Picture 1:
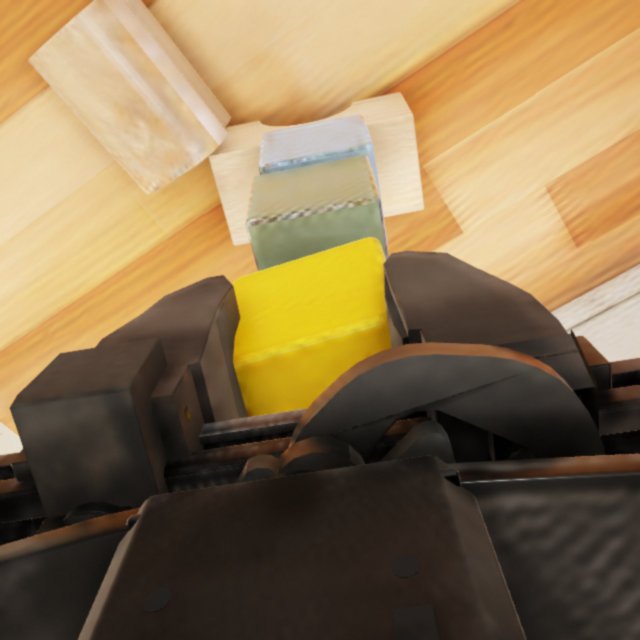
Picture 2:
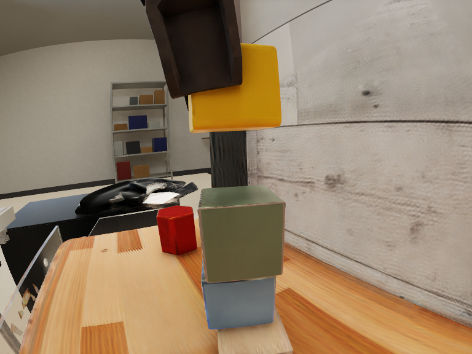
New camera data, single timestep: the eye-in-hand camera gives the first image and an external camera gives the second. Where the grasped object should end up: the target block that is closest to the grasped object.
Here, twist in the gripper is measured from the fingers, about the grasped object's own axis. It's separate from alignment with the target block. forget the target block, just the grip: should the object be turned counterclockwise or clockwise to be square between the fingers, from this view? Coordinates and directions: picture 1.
clockwise
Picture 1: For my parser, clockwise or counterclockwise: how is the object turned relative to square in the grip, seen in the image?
counterclockwise
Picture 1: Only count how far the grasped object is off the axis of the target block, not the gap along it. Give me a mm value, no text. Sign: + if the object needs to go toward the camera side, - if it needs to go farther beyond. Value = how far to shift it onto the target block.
-1.7
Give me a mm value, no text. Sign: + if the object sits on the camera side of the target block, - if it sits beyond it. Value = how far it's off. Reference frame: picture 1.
1.7
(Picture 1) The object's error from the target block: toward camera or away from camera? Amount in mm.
Toward camera, 1.7 mm.
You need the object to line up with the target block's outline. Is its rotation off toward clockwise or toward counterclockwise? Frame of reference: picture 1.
It's off toward counterclockwise.
